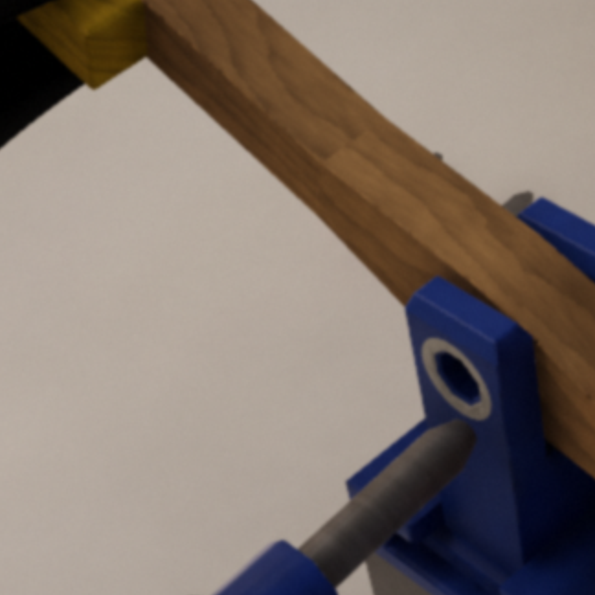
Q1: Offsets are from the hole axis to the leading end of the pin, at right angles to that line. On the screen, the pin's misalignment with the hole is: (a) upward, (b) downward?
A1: (b) downward
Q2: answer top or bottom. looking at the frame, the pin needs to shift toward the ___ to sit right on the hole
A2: top
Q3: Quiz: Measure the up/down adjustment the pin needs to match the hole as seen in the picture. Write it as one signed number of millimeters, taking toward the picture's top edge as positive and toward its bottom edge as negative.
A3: +7 mm
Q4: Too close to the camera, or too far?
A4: Too close.
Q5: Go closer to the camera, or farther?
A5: Farther.
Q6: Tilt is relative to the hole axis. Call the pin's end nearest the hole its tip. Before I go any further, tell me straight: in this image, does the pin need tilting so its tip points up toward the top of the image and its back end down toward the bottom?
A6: No
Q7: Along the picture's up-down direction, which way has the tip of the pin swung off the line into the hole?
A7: Upward
